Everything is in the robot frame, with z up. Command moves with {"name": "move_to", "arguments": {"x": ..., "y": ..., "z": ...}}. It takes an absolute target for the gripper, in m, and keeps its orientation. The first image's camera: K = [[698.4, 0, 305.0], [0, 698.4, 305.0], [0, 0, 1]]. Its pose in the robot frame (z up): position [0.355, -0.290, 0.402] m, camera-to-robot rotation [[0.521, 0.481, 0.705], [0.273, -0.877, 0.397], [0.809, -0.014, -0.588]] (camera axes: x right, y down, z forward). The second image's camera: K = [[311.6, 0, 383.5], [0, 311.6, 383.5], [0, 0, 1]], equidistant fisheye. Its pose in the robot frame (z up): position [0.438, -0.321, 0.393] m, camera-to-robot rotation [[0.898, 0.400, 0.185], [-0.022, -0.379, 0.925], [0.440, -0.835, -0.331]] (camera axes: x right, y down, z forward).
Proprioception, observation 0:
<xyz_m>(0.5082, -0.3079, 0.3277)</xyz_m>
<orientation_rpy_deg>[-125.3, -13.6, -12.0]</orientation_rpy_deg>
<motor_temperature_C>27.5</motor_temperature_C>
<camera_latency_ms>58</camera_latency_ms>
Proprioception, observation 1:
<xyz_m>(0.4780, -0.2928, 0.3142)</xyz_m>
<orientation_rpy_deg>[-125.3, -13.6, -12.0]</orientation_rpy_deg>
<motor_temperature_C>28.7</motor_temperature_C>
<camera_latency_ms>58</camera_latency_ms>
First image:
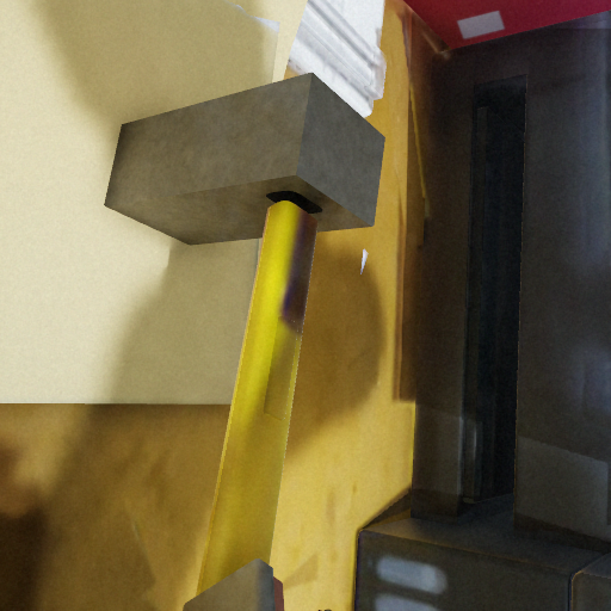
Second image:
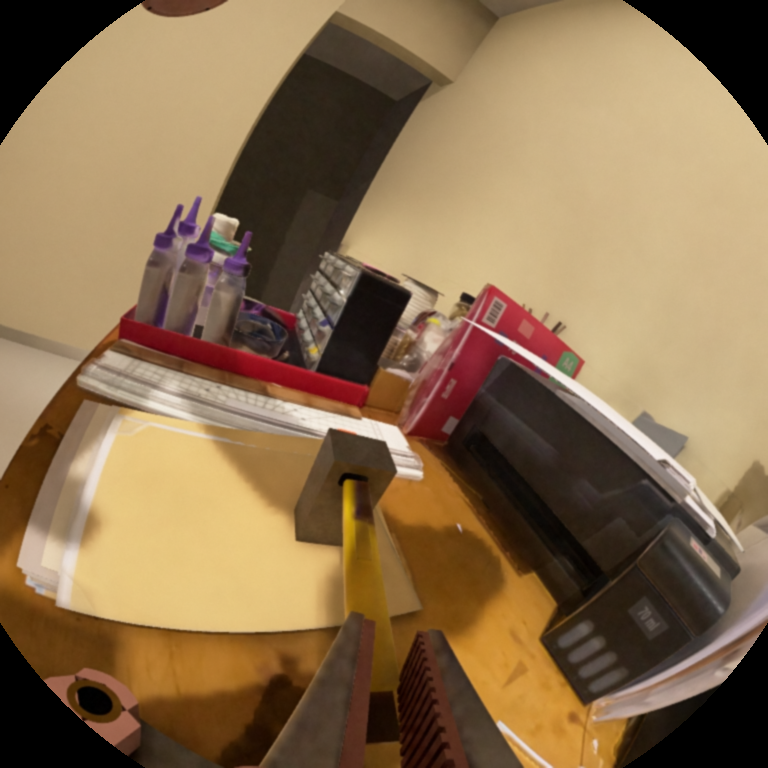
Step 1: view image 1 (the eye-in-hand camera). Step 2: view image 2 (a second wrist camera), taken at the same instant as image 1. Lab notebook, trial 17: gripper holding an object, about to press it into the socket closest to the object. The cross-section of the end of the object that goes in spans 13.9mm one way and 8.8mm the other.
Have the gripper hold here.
{"name": "move_to", "arguments": {"x": 0.4780, "y": -0.2928, "z": 0.3142}}
